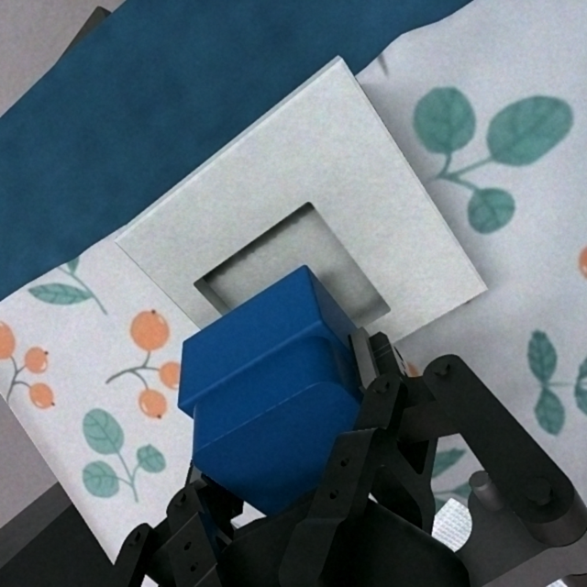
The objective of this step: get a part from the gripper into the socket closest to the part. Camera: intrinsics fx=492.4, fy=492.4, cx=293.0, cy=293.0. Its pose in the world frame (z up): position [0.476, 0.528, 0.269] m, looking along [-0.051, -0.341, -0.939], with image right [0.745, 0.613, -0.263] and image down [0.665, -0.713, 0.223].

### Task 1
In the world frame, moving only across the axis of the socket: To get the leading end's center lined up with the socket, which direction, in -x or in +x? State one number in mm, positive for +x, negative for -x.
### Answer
-7.2
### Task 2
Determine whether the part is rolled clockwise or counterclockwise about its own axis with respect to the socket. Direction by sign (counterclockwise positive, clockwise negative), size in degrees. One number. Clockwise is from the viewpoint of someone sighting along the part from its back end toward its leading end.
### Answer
-3
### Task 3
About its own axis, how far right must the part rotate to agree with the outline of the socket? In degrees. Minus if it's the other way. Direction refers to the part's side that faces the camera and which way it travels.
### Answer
-3
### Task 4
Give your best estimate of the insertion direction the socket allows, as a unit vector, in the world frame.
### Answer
[-0.35, 0.05, -0.93]
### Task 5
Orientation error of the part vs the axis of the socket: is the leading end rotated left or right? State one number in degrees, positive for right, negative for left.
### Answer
-8
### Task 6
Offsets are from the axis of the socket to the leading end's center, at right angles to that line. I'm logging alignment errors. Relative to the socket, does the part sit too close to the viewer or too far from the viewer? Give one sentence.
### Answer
It sits too far from the viewer.
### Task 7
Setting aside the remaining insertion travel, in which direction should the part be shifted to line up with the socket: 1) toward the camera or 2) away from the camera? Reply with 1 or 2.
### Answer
1
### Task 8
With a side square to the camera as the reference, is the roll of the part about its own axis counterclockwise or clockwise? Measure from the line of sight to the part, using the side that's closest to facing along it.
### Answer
counterclockwise
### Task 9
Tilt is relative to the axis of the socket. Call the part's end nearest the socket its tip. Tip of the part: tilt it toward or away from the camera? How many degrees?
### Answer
Away, 6°
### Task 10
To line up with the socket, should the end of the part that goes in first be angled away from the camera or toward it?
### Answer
away
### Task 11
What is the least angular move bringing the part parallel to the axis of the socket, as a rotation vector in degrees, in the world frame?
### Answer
[-1, -10, 0]
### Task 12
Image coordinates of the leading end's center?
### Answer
[284, 347]
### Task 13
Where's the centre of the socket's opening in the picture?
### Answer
[293, 297]
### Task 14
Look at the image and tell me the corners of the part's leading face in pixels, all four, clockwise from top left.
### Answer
[181, 341], [305, 261], [378, 353], [267, 416]
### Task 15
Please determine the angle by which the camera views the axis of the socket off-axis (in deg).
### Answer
29°
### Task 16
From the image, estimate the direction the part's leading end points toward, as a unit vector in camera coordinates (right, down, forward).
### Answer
[-0.13, -0.57, 0.81]
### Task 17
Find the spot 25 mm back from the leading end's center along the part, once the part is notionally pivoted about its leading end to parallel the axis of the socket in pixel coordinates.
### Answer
[282, 383]
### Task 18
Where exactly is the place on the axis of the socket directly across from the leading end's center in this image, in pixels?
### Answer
[292, 313]
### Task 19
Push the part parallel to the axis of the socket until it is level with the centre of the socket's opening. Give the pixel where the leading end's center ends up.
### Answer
[285, 330]
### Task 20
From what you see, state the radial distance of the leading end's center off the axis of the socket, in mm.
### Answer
18.2 mm
